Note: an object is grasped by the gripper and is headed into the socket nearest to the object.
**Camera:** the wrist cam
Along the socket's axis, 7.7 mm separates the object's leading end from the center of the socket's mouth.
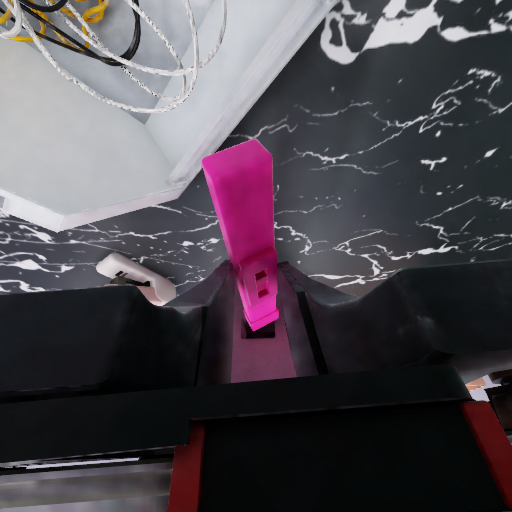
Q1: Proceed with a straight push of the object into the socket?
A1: Not yet. Swing the object's back end 6 degrees away from the camera, pivoting on its leading end. Roll it 28 degrees clockwise, as seen from its back end. Move the object 5.0 mm left and 4.3 mm towards the camera. Then push it straight in.
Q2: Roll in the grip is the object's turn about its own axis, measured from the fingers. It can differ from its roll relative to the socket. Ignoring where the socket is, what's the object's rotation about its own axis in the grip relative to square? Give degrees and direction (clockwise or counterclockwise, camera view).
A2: 24° counterclockwise
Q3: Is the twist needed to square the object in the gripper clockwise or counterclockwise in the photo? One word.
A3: clockwise
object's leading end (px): x=262, y=317
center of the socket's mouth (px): x=257, y=327
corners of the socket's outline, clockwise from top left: x=241, y=317, x=274, y=316, x=275, y=338, x=240, y=339
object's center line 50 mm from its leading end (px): x=258, y=290
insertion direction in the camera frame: [0.10, 0.63, 0.77]
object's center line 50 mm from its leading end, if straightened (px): x=256, y=283
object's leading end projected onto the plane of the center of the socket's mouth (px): x=262, y=321
